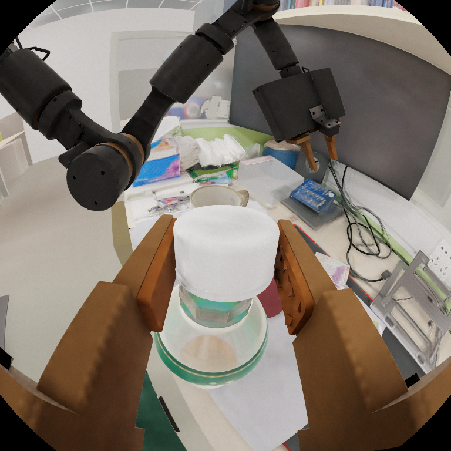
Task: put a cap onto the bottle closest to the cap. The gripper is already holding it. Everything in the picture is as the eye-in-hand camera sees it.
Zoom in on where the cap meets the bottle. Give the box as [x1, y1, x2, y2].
[150, 190, 290, 330]
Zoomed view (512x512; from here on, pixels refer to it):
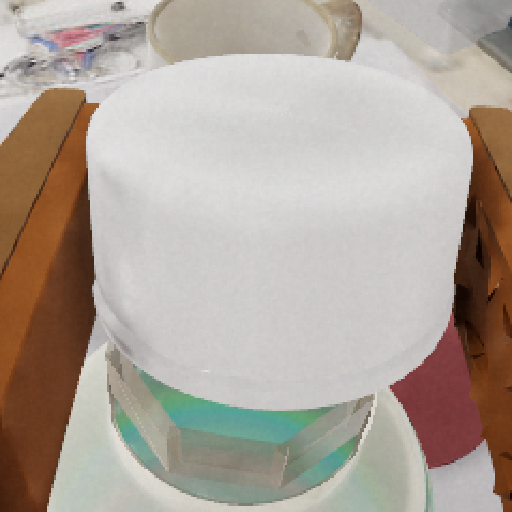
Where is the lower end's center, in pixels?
(273, 283)
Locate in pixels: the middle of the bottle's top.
(246, 331)
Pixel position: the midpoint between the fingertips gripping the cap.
(275, 164)
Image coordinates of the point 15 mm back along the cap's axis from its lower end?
(280, 123)
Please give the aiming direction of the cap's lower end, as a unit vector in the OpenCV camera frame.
[-0.04, 0.91, 0.42]
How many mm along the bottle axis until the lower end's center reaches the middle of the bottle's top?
4.4 mm
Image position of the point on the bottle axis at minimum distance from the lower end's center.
(250, 303)
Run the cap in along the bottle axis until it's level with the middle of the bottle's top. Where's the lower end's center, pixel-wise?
(268, 312)
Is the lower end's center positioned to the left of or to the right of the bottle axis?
Right
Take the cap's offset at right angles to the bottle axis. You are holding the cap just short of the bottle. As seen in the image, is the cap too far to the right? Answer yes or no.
Yes
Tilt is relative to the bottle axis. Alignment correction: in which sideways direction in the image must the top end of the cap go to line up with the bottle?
Right
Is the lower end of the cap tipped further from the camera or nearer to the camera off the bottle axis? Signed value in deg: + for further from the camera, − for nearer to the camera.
-15
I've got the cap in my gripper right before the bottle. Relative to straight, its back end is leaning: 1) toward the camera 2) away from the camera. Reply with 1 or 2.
2
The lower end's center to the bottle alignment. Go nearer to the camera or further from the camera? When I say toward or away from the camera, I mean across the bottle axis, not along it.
Nearer
